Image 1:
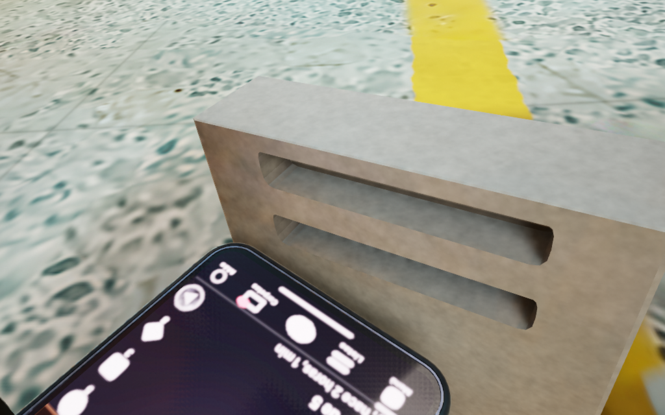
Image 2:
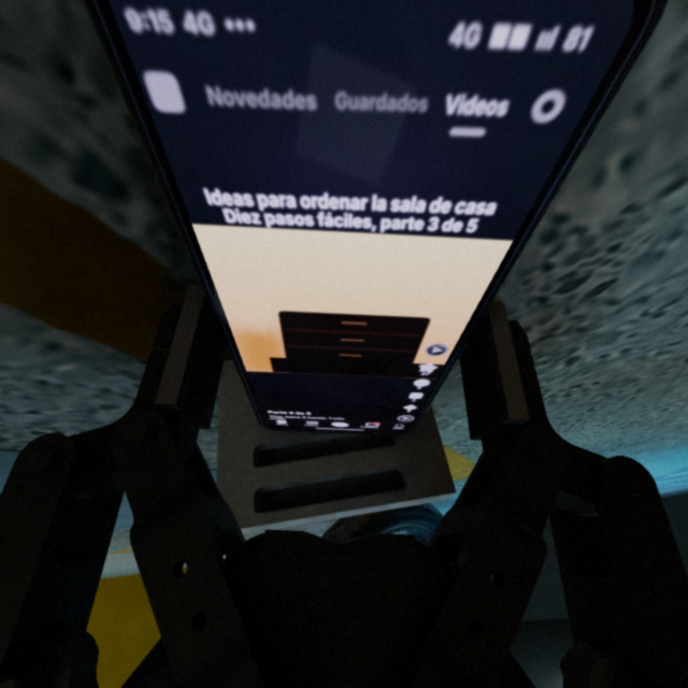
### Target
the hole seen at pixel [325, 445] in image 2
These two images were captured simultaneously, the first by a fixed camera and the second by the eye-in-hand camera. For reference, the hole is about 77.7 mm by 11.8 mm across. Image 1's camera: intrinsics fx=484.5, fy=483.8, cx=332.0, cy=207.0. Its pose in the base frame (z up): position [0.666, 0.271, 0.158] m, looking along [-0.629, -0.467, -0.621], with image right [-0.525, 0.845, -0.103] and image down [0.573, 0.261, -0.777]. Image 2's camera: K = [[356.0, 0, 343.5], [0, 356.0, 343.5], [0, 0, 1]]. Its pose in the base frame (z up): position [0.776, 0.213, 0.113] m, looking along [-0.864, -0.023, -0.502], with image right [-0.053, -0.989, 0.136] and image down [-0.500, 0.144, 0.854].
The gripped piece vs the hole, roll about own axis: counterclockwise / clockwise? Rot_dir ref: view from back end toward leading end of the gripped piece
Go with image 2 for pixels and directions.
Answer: Clockwise
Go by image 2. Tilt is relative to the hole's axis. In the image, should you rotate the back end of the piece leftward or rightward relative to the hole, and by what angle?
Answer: Leftward, 7°
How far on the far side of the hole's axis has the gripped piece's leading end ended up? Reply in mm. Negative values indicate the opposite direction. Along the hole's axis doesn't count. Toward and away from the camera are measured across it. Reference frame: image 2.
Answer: 4
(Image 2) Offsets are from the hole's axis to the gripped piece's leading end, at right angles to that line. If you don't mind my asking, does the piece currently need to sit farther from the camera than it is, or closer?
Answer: closer
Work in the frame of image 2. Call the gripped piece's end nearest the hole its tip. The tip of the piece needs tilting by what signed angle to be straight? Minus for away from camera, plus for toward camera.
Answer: -2°
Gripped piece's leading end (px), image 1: [335, 306]
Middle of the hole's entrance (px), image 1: [387, 266]
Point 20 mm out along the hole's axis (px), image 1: [350, 319]
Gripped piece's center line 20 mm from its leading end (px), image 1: [286, 362]
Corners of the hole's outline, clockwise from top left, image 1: [271, 213], [539, 301], [531, 333], [278, 241]
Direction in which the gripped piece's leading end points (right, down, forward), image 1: [0.61, -0.58, 0.54]
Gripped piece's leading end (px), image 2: [337, 424]
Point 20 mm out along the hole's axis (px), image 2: [321, 434]
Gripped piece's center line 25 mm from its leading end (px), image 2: [338, 404]
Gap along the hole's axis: 15 mm
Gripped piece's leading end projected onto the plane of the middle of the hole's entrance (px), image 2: [339, 432]
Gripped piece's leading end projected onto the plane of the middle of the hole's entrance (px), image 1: [361, 270]
